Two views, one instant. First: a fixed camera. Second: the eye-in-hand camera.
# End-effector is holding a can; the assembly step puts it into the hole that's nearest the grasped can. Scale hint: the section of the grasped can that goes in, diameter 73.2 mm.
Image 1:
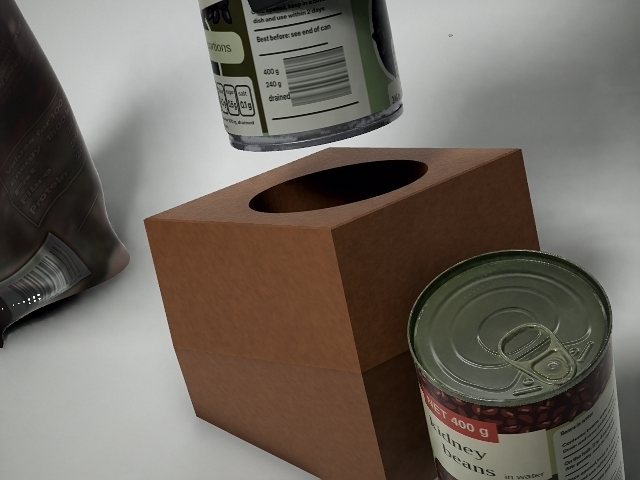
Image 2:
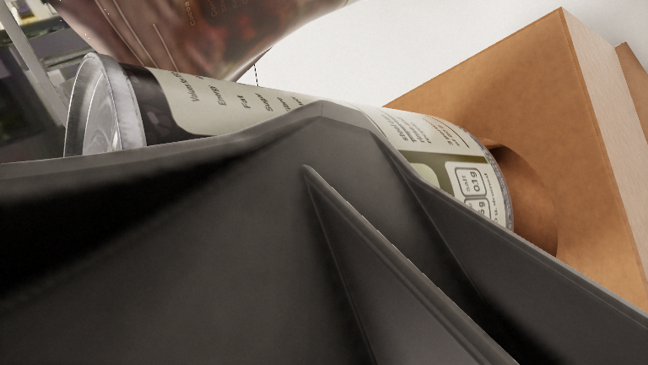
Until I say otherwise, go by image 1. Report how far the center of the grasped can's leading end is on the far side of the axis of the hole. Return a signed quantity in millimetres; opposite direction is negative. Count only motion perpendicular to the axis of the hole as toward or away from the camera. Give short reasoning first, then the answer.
Image 1: leading end at [316, 126], hole at [338, 185]
Image 2: leading end at [417, 216], hole at [458, 228]
Let g be the gap along the axis, d the offset away from image 1's camera, and s the offset to the right in image 1
s ≈ -3.5 mm
In image 1 it looks 25.3 mm out along the axis: 0.98 g + 0.21 d = 25.3
In image 2 it looks -5.5 mm across the axis (down is positive): -0.83 d + 0.56 s = -5.5
Solving: g = 24.9 mm, d = 4.3 mm
Answer: 4.3
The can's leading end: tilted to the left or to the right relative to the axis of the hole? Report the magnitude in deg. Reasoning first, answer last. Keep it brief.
Leading end at [316, 126]
30 mm back along its center line: [302, 54]
If it were straight, that would be at [301, 54]
The difference has a component of 1.1 px to the right
At about 2.49 px/mm, that's 1.1 / 2.49 = 0.4 mm
Its tail end leans asin(0.4 / 30) = 1° that way, so its leading end points to the left
Answer: 1 degree left
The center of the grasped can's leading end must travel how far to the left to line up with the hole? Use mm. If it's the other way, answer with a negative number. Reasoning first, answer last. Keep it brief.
Leading end at [316, 126], hole at [338, 185]
Gap along the axis ≈ 25.0 mm
Pushed straight in, it lands at [329, 185]
Its miss has a component of 8.6 px to the left
Scale that way ≈ 2.46 px/mm
Offset = 8.6 / 2.46 = 3.5 mm
Answer: -3.5
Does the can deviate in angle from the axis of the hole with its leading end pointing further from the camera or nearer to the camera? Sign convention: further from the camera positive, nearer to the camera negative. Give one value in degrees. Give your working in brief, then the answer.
If it were straight, the can would be seen about 80° from end-on
It's seen about 78° from end-on
Its tail end leans 80 - 78 = 2° nearer to the camera, so its leading end points further from the camera
Answer: 2
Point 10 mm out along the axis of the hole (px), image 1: [333, 161]
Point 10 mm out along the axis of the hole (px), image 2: [444, 229]
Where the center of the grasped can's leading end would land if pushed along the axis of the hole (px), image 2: [455, 214]
